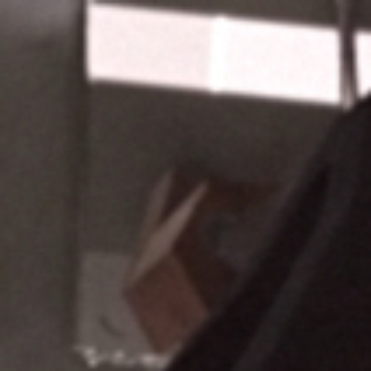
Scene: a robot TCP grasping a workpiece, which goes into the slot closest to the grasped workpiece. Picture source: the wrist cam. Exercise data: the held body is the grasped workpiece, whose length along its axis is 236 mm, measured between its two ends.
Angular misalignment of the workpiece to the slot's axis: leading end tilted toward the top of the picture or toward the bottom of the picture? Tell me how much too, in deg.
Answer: down, 9°
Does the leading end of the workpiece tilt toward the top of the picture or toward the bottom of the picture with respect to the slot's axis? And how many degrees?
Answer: down, 9°
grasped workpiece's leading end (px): (240, 263)
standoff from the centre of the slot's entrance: 2.7 mm
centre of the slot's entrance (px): (248, 249)
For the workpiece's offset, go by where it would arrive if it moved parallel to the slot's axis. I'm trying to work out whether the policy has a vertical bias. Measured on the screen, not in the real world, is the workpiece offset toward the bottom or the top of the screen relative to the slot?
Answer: Bottom
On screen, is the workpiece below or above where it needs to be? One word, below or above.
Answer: below
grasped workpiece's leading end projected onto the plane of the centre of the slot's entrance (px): (236, 266)
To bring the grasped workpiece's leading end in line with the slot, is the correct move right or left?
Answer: right
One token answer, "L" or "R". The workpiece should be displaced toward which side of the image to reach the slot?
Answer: R
